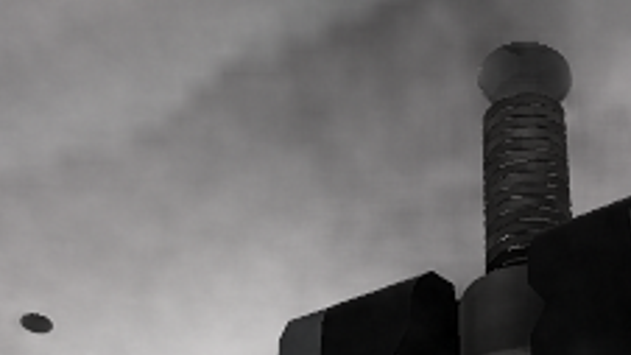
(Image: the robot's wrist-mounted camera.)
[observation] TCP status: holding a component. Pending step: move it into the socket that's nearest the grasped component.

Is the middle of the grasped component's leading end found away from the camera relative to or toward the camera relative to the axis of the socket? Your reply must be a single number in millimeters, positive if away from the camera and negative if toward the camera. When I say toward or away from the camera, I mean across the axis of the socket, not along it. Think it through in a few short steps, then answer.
Leading end at (523, 116), socket at (525, 79)
Gap along the axis ≈ 1.4 mm
Pushed straight in, it lands at (523, 106)
Its miss has a component of 27.2 px away from the camera
Scale that way ≈ 7.76 px/mm
Offset = 27.2 / 7.76 = 3.5 mm
Final answer: 3.5

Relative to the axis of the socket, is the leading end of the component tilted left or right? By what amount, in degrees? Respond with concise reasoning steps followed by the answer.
Leading end at (523, 116)
20 mm back along its center line: (531, 295)
If it were straight, that would be at (520, 271)
The difference has a component of 11.9 px right
At about 11.45 px/mm, that's 11.9 / 11.45 = 1.0 mm
Its tail end leans asin(1.0 / 20) = 3° that way, so its leading end points left
Final answer: Left, 3°

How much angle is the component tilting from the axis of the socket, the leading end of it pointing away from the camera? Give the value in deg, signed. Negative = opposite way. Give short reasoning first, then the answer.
If it were straight, the component would be seen about 42° from end-on
It's seen about 53° from end-on
Its tail end leans 53 - 42 = 11° away from the camera, so its leading end points toward the camera
Final answer: -11

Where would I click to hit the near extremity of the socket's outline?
(526, 42)

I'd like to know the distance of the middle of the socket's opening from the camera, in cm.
12.0 cm

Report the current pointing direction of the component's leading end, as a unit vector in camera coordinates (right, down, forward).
[-0.04, -0.81, 0.58]
